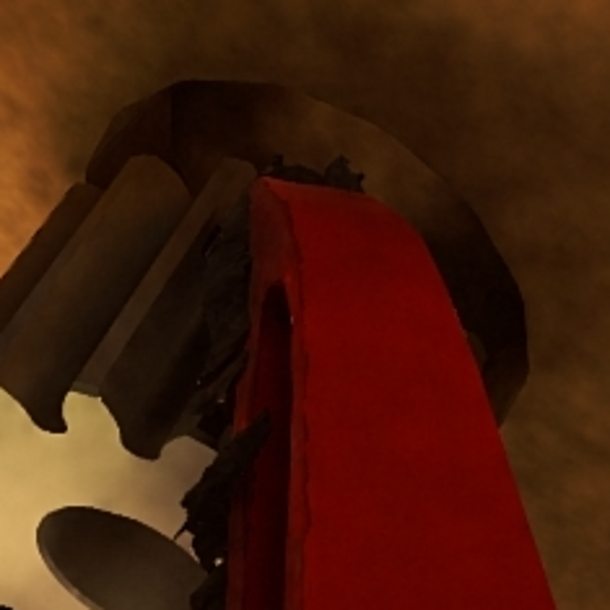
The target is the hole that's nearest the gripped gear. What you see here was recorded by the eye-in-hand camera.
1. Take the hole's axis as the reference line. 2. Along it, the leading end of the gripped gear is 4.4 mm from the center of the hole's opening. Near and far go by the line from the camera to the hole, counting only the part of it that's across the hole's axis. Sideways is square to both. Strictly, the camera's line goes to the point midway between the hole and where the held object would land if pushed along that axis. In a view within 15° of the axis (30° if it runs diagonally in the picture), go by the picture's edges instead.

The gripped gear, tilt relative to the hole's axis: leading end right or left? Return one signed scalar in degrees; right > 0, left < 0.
-4.5
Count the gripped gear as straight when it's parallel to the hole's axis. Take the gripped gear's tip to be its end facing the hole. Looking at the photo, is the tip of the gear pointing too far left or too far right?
It's pointing too far left.
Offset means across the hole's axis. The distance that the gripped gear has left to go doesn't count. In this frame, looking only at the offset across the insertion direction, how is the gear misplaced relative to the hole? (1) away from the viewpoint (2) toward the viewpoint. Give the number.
1
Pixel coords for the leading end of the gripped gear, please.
(261, 343)
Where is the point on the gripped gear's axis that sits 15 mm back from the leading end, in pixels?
(187, 474)
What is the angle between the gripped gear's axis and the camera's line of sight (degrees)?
52.5
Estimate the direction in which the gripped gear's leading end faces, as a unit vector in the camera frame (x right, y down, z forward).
[0.36, -0.63, 0.69]
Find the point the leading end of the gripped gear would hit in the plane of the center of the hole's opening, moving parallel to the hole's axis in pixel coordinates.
(284, 310)
